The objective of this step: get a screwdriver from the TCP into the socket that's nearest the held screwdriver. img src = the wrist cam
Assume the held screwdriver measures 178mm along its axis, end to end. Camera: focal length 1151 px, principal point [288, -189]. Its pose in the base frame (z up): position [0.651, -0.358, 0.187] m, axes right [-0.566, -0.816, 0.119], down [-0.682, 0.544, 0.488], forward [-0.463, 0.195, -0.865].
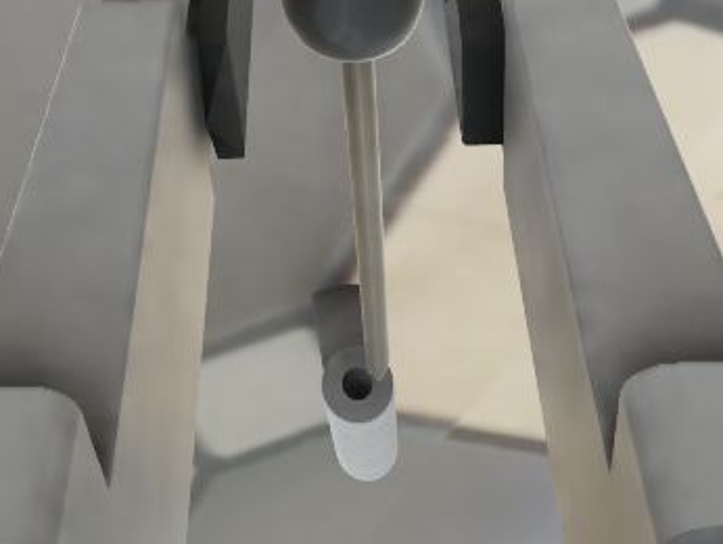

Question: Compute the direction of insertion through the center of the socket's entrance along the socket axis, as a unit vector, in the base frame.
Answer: [-0.84, 0.43, -0.32]
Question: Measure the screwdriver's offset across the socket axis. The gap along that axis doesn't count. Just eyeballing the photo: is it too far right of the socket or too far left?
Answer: It's too far right.
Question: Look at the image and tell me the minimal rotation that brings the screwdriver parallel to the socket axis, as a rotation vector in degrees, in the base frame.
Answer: [-4, -6, 1]
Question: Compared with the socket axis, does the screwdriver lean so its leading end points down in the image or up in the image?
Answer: down
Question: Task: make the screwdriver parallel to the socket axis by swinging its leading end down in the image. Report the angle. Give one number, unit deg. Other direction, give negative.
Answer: -7
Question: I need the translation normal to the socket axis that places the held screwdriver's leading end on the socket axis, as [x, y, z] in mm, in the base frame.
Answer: [2.1, 3.6, -0.7]
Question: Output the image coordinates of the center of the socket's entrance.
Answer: [357, 383]
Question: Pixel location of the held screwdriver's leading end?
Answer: [379, 377]
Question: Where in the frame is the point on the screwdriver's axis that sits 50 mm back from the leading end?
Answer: [369, 242]
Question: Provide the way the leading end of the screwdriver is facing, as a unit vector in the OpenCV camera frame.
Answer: [0.08, 0.74, 0.66]
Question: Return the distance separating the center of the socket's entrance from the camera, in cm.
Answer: 24.1 cm
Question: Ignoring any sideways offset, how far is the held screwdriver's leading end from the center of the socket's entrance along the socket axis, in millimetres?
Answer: Unclear when looking along the axis: about 0 to 24 mm. A look from the side would help.
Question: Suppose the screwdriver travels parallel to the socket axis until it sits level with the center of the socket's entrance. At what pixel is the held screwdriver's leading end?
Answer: [379, 383]
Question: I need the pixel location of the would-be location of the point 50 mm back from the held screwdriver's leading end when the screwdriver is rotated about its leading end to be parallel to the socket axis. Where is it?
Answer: [370, 283]
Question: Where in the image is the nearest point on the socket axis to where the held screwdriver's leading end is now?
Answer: [356, 378]
